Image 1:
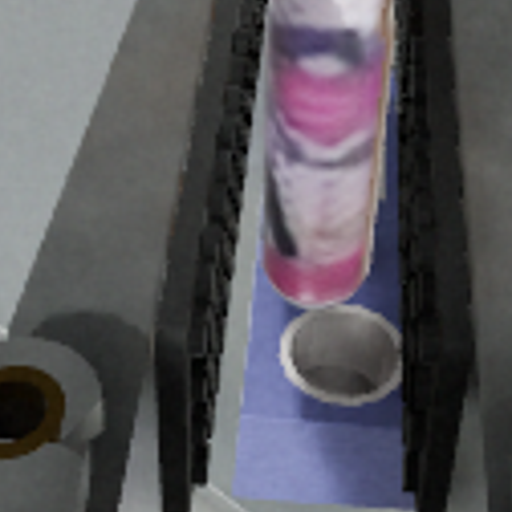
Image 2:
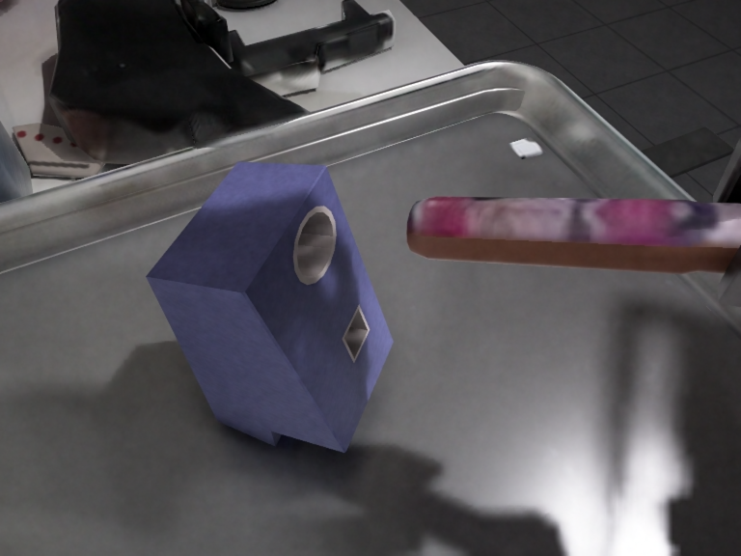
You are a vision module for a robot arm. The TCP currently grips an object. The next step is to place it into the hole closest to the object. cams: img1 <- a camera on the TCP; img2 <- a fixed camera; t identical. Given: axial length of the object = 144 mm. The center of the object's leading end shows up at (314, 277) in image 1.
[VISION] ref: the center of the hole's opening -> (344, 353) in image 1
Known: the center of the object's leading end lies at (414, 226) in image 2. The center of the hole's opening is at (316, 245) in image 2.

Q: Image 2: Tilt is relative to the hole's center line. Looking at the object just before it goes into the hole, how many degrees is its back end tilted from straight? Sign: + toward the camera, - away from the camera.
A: -2°
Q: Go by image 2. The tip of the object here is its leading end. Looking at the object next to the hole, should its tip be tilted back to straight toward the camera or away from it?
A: Its tip should be tilted back away from the camera.
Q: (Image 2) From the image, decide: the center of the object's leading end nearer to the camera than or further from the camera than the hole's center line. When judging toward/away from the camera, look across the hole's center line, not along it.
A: Further
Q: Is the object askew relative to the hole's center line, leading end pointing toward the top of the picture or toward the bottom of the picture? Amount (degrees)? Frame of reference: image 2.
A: Down, 3°
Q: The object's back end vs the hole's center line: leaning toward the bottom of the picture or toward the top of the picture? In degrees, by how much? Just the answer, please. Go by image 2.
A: Up, 3°
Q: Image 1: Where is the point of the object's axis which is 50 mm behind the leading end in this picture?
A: (328, 61)
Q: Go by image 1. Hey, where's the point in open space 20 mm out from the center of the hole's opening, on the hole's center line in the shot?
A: (357, 287)
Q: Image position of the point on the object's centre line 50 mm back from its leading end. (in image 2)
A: (640, 234)
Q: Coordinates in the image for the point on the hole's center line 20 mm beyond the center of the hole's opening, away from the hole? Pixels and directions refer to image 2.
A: (385, 253)
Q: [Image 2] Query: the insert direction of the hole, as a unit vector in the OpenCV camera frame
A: [-0.89, -0.12, 0.43]
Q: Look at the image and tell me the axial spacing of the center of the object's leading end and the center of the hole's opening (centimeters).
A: 2.6 cm
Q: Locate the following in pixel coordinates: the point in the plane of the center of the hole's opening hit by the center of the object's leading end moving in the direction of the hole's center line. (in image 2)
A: (324, 218)
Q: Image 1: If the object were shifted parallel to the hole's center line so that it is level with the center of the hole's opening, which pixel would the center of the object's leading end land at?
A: (300, 363)
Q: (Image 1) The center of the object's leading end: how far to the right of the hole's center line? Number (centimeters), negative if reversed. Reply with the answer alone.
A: -0.7
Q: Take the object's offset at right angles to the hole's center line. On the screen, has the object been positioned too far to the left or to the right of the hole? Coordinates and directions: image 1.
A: It has been positioned too far to the left.
